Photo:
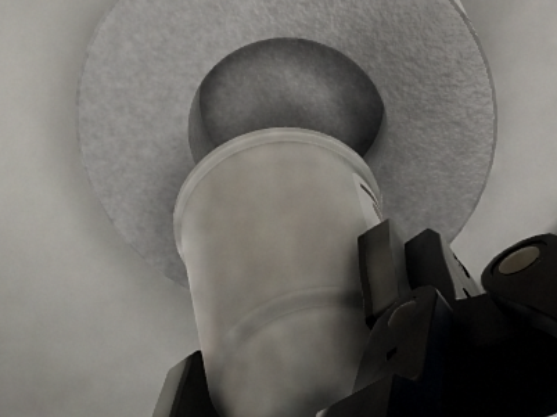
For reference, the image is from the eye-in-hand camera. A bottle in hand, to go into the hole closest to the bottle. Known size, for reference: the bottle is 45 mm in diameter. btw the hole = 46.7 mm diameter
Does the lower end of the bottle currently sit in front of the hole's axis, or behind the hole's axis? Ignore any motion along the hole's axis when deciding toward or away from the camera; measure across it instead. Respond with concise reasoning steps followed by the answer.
Leading end at (279, 217), hole at (288, 134)
Gap along the axis ≈ 22.1 mm
Pushed straight in, it lands at (283, 176)
Its miss has a component of 42.4 px away from the viewer
Scale that way ≈ 3.9 px/mm
Offset = 42.4 / 3.9 = 10.9 mm
Final answer: behind
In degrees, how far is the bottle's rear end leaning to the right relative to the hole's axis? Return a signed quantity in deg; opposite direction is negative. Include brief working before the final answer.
Leading end at (279, 217)
50 mm back along its center line: (312, 375)
If it were straight, that would be at (263, 347)
The difference has a component of 52.2 px to the right
At about 5.83 px/mm, that's 52.2 / 5.83 = 9.0 mm
Its rear end leans asin(9.0 / 50) = 10° that way, so its leading end points to the left
Final answer: 10
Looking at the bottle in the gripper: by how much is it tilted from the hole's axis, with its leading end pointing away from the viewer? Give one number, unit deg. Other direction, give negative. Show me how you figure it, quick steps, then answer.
Leading end at (279, 217)
50 mm back along its center line: (312, 375)
If it were straight, that would be at (263, 347)
The difference has a component of 26.5 px away from the viewer
At about 4.89 px/mm, that's 26.5 / 4.89 = 5.4 mm
Its rear end leans asin(5.4 / 50) = 6° that way, so its leading end points toward the viewer
Final answer: -6
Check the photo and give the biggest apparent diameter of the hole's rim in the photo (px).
200
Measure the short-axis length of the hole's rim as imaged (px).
185
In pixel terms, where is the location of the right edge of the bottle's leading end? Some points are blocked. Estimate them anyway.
(379, 218)
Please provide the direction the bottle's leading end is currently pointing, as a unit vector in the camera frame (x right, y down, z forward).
[-0.20, -0.50, 0.84]
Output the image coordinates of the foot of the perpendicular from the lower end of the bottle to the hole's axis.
(284, 172)
